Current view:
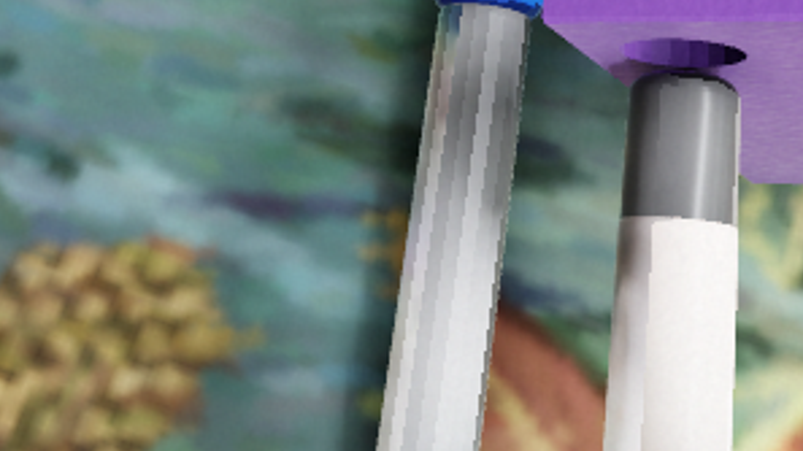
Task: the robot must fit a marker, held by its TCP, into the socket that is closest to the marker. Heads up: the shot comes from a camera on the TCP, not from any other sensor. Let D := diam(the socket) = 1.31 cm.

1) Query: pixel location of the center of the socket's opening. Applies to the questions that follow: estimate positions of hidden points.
(683, 53)
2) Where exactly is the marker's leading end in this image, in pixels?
(684, 77)
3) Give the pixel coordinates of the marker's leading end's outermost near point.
(685, 66)
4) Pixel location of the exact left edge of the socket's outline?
(619, 49)
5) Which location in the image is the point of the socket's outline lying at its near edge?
(683, 38)
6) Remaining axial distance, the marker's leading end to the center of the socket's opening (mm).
1.3 mm
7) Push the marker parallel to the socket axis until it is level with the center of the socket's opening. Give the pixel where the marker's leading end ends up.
(685, 65)
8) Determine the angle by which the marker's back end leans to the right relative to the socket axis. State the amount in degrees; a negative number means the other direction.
-1
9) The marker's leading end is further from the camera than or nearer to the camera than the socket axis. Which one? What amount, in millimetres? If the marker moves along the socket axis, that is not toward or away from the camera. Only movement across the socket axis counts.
Further, 5.9 mm
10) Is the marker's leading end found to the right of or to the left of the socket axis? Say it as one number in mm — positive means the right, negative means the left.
0.3
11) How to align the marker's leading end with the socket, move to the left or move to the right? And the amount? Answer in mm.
Left, 0.3 mm
